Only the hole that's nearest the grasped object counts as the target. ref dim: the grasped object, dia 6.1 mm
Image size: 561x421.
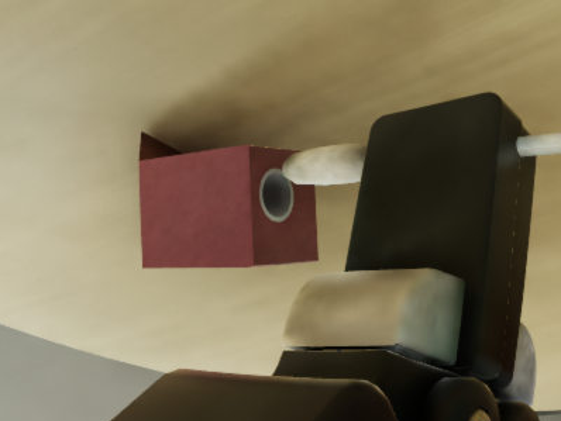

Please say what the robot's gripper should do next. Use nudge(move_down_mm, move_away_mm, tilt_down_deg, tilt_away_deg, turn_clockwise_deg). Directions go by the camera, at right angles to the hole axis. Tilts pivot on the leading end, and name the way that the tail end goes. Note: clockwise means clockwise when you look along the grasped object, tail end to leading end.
nudge(4.2, 2.5, -1, 6, 0)
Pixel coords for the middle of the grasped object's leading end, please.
(287, 169)
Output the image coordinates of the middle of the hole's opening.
(277, 195)
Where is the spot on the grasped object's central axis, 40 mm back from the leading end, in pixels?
(497, 149)
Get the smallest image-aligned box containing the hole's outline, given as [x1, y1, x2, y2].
[262, 172, 291, 217]
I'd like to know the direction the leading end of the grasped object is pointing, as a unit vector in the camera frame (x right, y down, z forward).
[-0.78, 0.07, 0.62]
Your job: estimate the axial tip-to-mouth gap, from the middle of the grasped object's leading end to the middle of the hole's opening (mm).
4.8 mm
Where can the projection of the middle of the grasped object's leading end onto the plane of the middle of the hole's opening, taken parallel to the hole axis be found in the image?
(265, 171)
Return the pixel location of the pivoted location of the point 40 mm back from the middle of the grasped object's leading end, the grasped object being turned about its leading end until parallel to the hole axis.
(509, 144)
